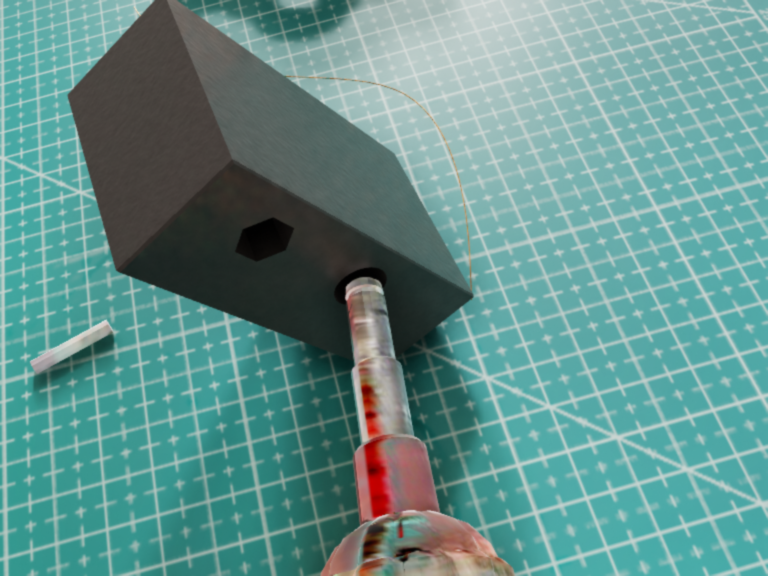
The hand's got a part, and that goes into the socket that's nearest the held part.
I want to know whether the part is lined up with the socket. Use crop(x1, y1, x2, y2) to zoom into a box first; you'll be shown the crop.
crop(200, 200, 420, 420)
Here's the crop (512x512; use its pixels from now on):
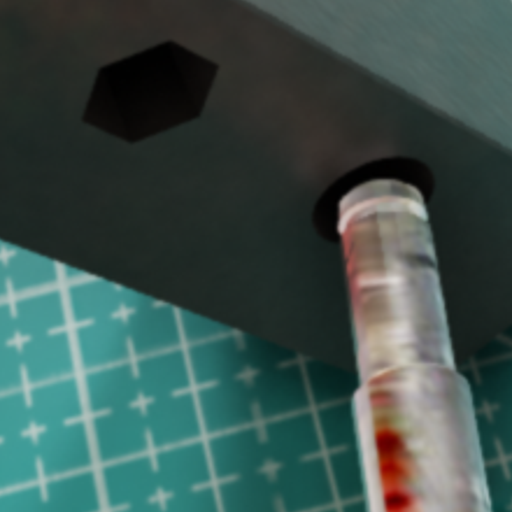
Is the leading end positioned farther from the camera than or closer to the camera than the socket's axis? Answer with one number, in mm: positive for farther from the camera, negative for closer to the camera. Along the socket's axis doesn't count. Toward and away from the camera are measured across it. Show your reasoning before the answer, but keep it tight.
Leading end at (379, 199), socket at (373, 201)
Gap along the axis ≈ 1.3 mm
Pushed straight in, it lands at (373, 186)
Its miss has a component of 14.0 px closer to the camera
Scale that way ≈ 7.4 px/mm
Offset = 14.0 / 7.4 = 1.9 mm
Answer: -1.9
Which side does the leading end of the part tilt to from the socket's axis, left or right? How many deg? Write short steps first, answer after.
Leading end at (379, 199)
20 mm back along its center line: (415, 426)
If it were straight, that would be at (478, 407)
The difference has a component of 64.7 px left
At about 14.05 px/mm, that's 64.7 / 14.05 = 4.6 mm
Its rear end leans asin(4.6 / 20) = 13° that way, so its leading end points right
Answer: 13 deg right
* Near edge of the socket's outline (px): (357, 166)
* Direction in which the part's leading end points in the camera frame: [-0.14, -0.81, 0.57]
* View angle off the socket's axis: 55 deg
